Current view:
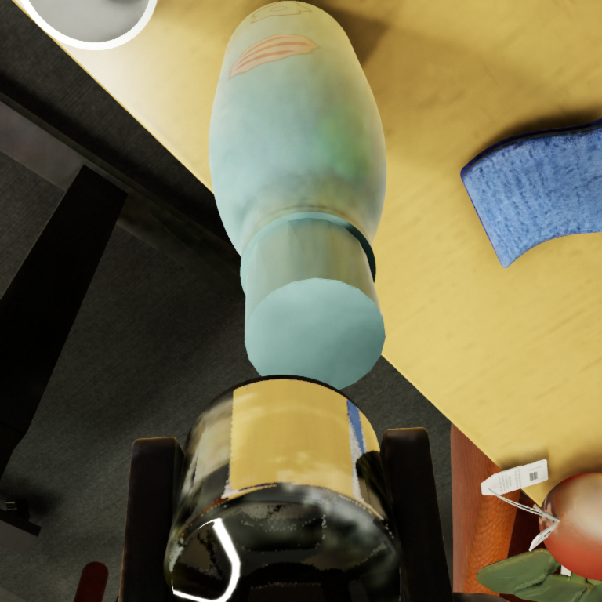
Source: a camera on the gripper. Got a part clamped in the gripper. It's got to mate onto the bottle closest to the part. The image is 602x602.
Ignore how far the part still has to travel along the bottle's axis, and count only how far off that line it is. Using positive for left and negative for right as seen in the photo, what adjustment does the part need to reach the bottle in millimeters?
-8.5 mm
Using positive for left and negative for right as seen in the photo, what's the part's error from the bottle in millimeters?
+8.5 mm
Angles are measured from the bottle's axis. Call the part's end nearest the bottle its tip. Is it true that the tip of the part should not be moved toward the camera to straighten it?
No
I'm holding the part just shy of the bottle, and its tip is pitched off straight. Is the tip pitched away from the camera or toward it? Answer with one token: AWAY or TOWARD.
AWAY
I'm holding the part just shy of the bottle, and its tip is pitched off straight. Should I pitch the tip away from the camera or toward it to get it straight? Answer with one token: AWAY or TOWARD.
TOWARD
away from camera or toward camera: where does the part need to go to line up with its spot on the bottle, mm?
toward camera, 4.4 mm
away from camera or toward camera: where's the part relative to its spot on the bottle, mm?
away from camera, 4.4 mm
